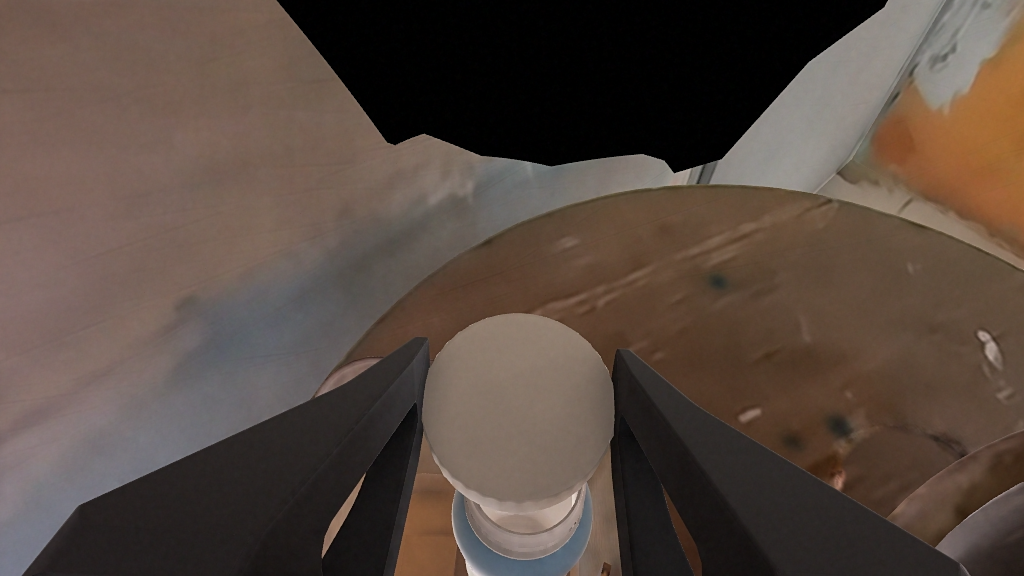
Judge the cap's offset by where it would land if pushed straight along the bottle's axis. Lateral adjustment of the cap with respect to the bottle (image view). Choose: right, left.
Right

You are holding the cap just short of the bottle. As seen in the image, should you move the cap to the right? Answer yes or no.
Yes

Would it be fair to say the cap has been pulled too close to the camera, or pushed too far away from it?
pulled

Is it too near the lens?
Yes

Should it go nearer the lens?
No

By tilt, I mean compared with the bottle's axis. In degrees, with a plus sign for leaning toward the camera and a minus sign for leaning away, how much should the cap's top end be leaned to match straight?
-6°
